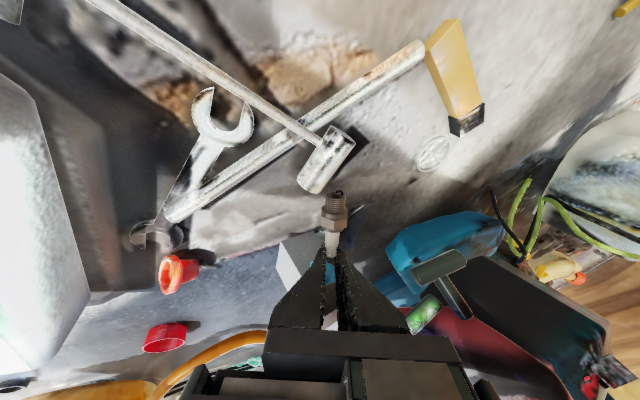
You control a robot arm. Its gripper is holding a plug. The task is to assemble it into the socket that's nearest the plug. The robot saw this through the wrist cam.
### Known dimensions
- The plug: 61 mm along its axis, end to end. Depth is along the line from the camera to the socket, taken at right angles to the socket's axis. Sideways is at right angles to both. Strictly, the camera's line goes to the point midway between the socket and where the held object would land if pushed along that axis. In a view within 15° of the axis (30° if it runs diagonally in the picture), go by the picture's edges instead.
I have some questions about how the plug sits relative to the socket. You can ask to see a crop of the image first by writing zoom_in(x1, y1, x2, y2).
zoom_in(250, 170, 440, 360)
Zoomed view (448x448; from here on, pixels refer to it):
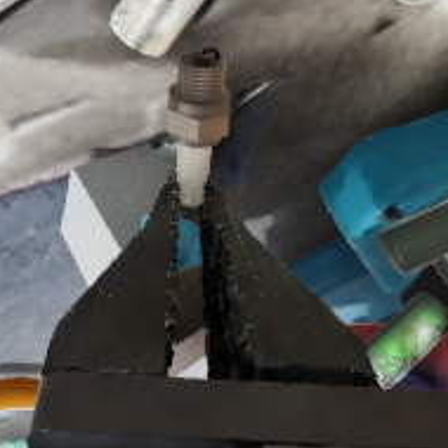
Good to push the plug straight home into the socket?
Not yet. Tilt the plug's rear end 14.5 degrees right and 9.0 degrees closer to the camera, pivoting on its leading end. Move the plug 2 mm left and 4 mm farther from the camera. Then slide it straight in.
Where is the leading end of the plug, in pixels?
[188, 215]
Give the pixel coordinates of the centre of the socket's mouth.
[171, 239]
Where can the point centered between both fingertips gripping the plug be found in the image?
[189, 194]
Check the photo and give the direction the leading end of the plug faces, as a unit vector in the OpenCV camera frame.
[-0.05, 0.92, 0.39]
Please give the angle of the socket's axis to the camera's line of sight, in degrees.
35.4 degrees
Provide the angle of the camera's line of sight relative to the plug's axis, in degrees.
49.3 degrees
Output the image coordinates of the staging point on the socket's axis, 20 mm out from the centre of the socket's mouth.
[185, 208]
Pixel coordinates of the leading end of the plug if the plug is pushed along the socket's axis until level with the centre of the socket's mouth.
[172, 251]
